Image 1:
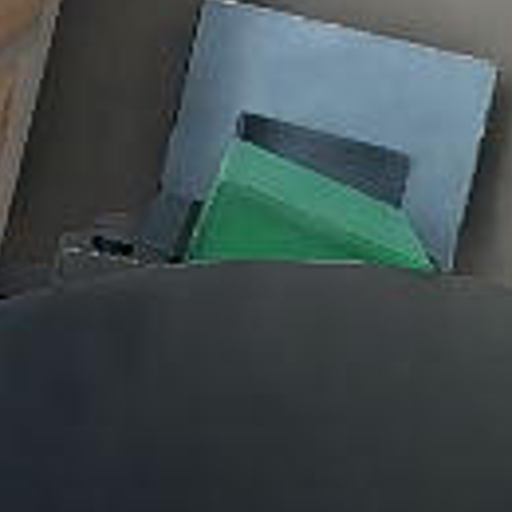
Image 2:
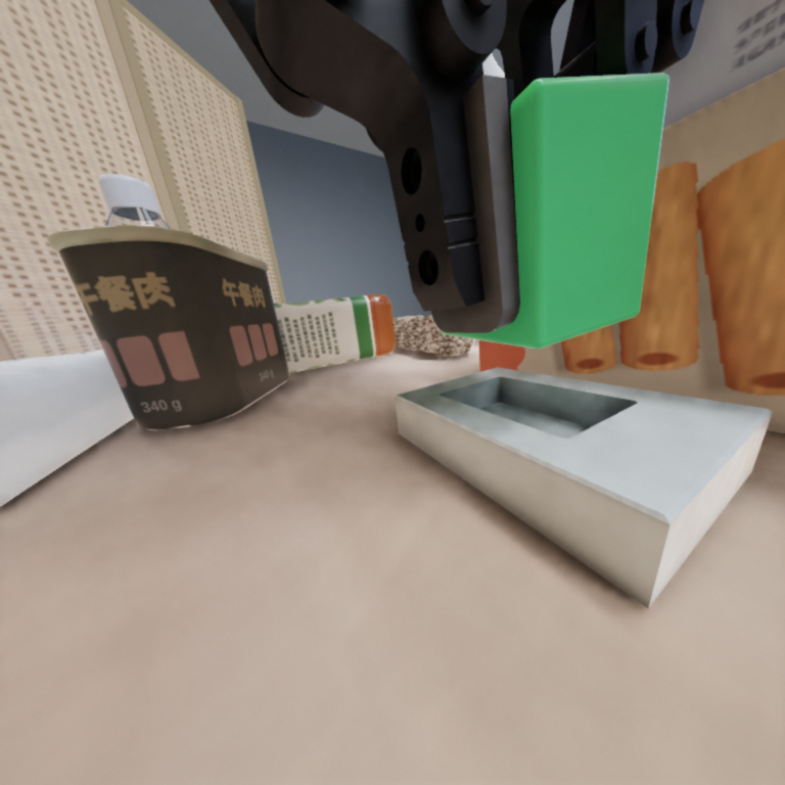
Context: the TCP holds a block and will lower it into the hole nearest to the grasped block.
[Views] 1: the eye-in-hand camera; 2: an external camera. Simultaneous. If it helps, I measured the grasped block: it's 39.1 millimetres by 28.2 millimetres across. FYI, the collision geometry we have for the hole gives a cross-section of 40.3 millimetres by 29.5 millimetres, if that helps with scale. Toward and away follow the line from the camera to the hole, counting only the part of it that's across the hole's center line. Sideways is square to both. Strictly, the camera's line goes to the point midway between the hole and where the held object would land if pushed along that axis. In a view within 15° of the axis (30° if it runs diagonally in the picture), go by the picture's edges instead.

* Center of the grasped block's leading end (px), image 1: (268, 289)
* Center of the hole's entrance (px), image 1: (298, 249)
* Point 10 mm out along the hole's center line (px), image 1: (291, 261)
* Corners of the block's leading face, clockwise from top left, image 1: (233, 134), (405, 209), (303, 443), (133, 369)
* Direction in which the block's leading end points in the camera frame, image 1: [0.04, -0.03, 1.00]
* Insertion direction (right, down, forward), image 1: [0.17, -0.01, 0.99]
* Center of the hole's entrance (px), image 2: (523, 397)
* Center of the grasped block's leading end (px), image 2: (520, 327)
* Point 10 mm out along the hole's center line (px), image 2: (524, 362)
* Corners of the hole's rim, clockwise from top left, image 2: (437, 394), (500, 375), (639, 401), (568, 440)
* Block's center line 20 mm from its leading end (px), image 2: (517, 246)
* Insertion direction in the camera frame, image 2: [0.11, 0.95, 0.29]
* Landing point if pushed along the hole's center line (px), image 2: (518, 393)
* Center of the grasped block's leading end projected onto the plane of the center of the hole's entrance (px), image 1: (283, 263)
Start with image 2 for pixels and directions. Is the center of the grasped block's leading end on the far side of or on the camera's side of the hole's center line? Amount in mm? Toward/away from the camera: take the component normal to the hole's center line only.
3 mm to the far side
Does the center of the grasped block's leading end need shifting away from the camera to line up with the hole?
No
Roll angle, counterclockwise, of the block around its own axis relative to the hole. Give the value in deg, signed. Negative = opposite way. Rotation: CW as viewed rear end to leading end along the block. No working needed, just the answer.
-10.1
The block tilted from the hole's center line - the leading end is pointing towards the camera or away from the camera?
Away
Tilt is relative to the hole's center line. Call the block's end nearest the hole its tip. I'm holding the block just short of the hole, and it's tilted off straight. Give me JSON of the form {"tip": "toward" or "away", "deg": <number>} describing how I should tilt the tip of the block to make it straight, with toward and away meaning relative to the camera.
{"tip": "toward", "deg": 6.4}
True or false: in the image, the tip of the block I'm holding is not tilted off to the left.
True
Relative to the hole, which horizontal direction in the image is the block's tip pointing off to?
Right
